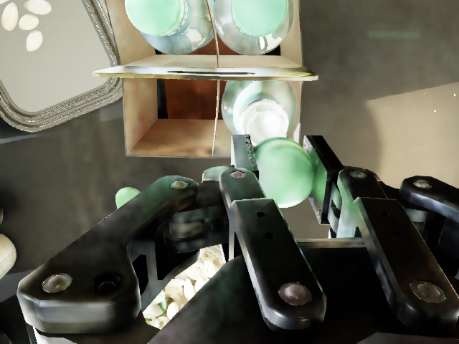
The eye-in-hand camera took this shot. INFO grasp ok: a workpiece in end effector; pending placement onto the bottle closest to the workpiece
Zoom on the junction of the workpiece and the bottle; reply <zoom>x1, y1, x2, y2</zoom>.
<zoom>200, 80, 330, 210</zoom>
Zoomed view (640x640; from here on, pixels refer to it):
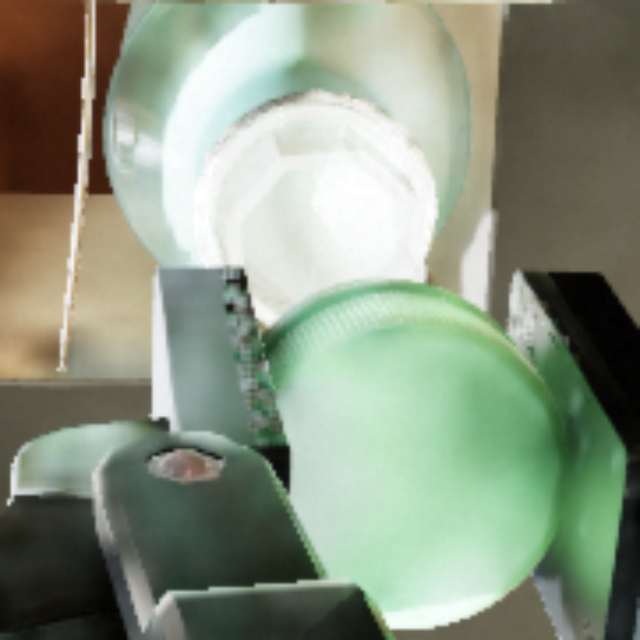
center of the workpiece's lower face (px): (374, 418)
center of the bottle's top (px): (325, 249)
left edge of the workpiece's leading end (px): (229, 420)
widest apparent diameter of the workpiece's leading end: 291 px
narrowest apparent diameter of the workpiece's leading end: 274 px
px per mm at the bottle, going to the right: 10.0
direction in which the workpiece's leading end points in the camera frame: [-0.05, -0.28, 0.96]
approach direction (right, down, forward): [0.01, -0.32, 0.95]

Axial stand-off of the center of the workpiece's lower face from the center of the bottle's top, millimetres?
Unclear from nearly end-on: probably 25 to 46 mm. A look from the side would settle it.
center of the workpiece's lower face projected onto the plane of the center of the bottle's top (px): (344, 321)

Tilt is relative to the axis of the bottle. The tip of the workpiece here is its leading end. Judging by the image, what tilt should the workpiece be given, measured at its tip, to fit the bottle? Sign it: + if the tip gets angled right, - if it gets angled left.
3.8°

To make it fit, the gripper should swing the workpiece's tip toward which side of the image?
Right

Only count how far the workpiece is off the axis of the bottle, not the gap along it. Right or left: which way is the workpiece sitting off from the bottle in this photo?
right

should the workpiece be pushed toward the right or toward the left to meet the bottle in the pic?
toward the left

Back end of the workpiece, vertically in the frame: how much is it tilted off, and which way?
2.8°, up

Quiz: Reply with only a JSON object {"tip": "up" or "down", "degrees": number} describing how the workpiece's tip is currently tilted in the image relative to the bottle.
{"tip": "down", "degrees": 2.8}

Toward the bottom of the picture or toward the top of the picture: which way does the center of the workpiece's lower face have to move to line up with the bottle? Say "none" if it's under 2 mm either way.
up
